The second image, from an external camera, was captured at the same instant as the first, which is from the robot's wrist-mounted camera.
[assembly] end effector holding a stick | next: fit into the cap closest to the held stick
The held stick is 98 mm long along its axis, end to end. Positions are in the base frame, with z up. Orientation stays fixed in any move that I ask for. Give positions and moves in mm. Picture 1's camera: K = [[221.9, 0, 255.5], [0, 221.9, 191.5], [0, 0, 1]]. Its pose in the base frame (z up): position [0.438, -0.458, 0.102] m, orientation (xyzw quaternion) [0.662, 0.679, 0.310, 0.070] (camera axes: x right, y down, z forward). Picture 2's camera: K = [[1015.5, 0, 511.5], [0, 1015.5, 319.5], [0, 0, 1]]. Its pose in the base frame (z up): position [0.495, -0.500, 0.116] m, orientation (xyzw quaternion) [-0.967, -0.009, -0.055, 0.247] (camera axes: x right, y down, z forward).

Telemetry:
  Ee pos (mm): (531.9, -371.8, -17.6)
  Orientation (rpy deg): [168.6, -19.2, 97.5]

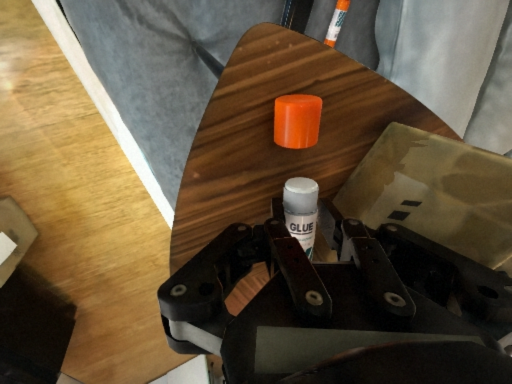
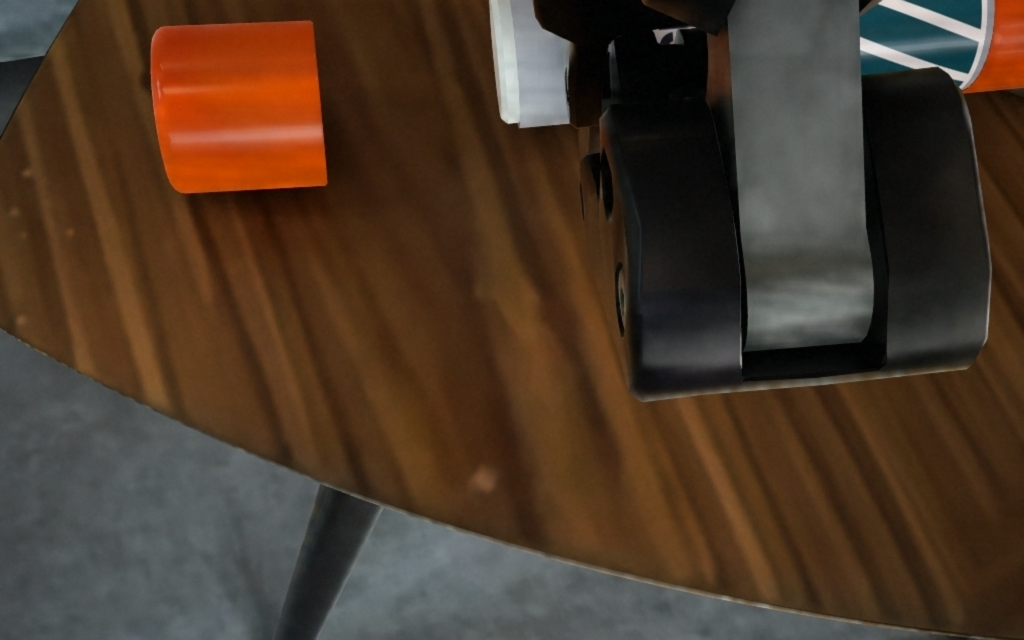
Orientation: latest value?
[168.6, -19.2, 97.5]
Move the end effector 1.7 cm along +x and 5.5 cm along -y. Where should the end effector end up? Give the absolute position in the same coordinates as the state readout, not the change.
(548.9, -426.8, -17.6)
